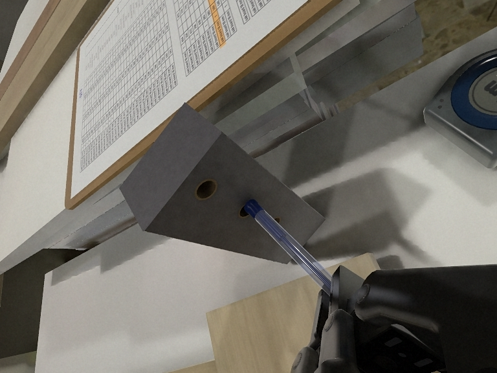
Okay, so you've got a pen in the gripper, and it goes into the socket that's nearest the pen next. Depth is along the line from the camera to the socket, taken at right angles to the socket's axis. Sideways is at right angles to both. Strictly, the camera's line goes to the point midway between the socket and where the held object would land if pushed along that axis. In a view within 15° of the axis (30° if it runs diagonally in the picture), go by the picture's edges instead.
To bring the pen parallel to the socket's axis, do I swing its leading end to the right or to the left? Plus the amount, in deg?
Left, 0.2°
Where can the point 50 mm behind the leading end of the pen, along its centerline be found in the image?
(309, 264)
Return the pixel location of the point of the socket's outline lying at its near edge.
(243, 206)
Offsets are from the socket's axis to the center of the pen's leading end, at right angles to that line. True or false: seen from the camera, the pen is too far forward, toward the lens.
True
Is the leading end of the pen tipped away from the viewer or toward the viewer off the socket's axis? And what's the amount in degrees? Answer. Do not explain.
Away, 0.6°
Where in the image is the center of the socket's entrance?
(246, 209)
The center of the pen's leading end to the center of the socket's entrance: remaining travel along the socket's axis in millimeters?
1.2 mm
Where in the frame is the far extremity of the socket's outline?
(250, 213)
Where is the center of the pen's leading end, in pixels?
(249, 204)
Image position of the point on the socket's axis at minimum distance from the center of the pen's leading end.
(247, 211)
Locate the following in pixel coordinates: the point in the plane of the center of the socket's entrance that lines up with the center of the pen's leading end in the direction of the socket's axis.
(248, 203)
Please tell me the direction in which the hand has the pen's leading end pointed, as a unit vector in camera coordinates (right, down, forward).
[-0.58, -0.55, 0.60]
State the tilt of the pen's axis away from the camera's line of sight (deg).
56.0°
